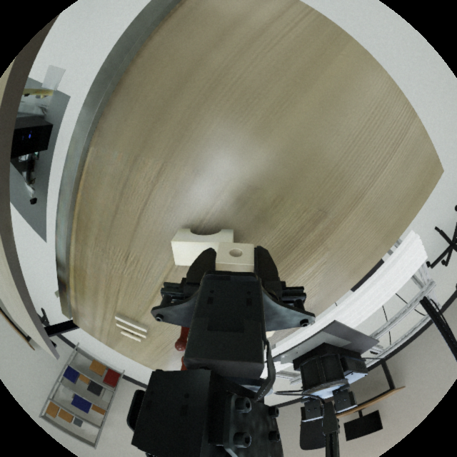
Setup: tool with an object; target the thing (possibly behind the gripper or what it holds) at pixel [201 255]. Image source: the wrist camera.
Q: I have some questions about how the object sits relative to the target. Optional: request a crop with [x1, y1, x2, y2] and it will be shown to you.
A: [150, 140, 370, 360]
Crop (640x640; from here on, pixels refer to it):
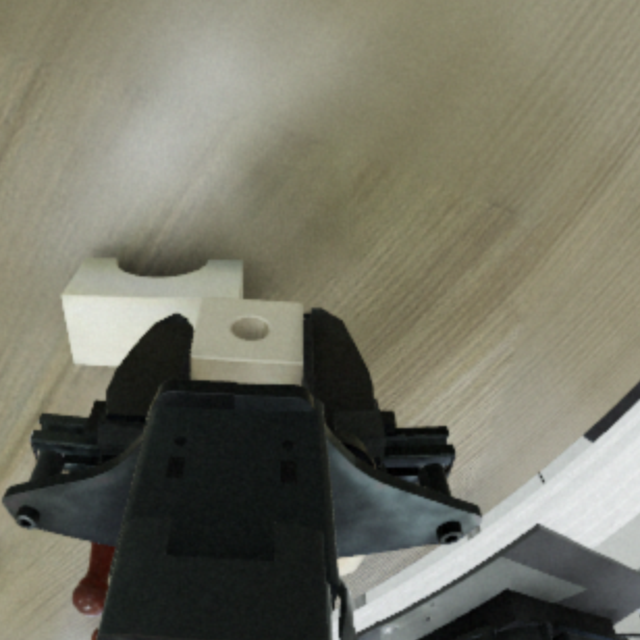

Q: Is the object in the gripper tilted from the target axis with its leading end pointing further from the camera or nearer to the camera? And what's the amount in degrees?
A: Nearer, 3 degrees

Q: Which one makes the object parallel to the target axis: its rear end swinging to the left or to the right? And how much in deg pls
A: Left, 1 degree

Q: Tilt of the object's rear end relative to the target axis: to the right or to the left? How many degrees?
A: Right, 1 degree

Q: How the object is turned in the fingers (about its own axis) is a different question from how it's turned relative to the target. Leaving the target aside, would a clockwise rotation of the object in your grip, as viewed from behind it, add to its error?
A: Yes

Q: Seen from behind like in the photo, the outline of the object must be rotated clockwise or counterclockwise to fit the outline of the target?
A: counterclockwise

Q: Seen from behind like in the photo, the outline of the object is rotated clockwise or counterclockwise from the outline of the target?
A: clockwise

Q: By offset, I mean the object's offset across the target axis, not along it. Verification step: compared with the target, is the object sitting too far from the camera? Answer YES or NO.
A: NO
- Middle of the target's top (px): (150, 335)
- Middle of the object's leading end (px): (249, 336)
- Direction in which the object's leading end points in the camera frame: [0.07, -0.48, 0.87]
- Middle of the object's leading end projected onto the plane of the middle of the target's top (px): (250, 317)
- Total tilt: 3 degrees
